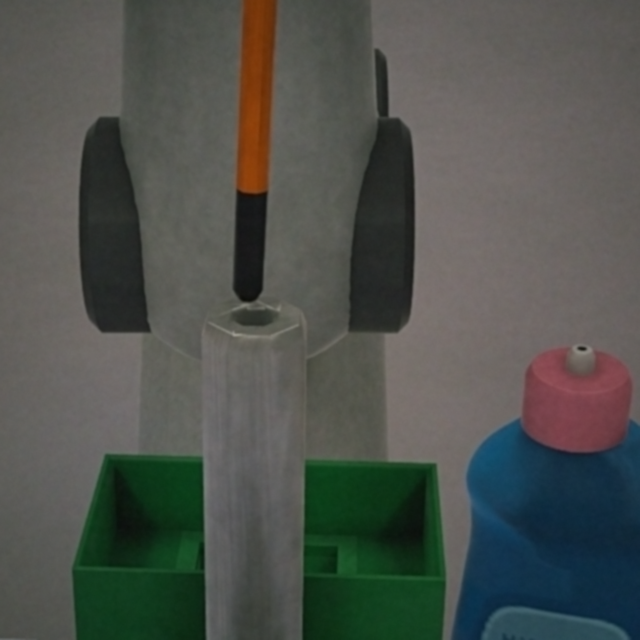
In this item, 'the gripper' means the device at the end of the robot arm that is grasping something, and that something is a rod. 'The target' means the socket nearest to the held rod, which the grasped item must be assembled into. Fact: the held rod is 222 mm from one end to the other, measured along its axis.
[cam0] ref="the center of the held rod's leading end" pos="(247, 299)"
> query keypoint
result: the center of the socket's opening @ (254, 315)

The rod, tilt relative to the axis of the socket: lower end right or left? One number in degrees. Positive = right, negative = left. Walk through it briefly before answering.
Lower end at (247, 299)
50 mm back along its center line: (256, 91)
If it were straight, that would be at (247, 92)
The difference has a component of 9.2 px right
At about 4.58 px/mm, that's 9.2 / 4.58 = 2.0 mm
Its top leans asin(2.0 / 50) = 2° that way, so its lower end points left
Final answer: -2
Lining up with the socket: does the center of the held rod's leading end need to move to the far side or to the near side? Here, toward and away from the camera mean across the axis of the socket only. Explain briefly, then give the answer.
Lower end at (247, 299), socket at (254, 315)
Gap along the axis ≈ 3.0 mm
Pushed straight in, it lands at (247, 311)
Its miss has a component of 3.9 px to the far side
Scale that way ≈ 1.87 px/mm
Offset = 3.9 / 1.87 = 2.1 mm
Final answer: near side
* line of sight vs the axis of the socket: 64°
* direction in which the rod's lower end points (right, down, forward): [-0.06, 0.90, 0.43]
